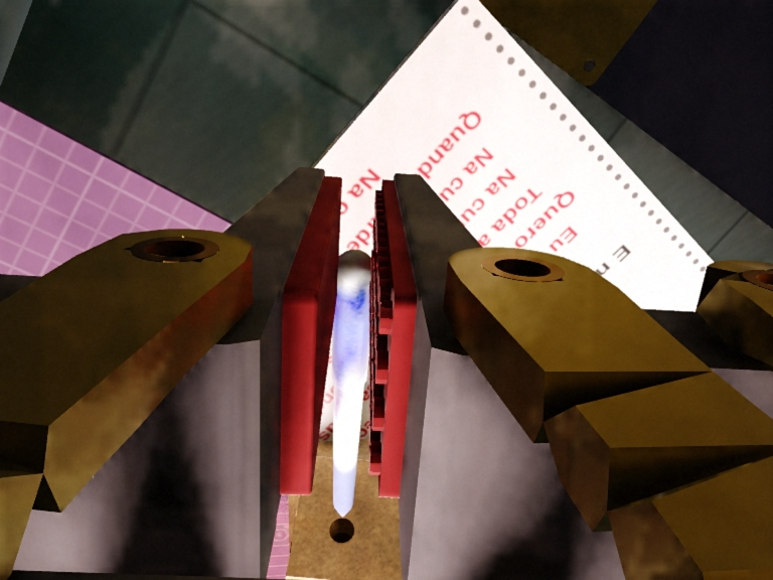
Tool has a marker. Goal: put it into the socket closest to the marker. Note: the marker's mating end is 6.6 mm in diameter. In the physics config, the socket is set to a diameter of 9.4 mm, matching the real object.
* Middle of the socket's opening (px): (341, 530)
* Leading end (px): (342, 514)
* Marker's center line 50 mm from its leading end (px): (345, 466)
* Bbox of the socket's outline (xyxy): [329, 518, 354, 543]
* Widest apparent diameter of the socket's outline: 26 px
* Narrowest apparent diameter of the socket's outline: 24 px
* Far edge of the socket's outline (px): (341, 517)
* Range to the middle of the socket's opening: 25.8 cm
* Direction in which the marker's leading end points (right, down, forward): [-0.07, 0.57, 0.82]
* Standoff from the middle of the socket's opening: 11.1 mm
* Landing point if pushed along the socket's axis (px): (342, 526)
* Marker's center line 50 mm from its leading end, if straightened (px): (342, 446)

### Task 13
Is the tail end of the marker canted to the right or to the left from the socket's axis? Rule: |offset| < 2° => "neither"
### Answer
neither

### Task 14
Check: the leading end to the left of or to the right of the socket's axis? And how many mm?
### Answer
Right, 0.3 mm

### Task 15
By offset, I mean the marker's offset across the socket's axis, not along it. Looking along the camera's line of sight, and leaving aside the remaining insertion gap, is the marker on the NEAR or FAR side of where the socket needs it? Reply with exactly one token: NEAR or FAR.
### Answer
FAR

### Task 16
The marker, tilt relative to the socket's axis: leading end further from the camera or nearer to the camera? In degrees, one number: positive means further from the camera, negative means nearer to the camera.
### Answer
7.7

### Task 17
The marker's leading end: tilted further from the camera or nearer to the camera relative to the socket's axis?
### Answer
Further
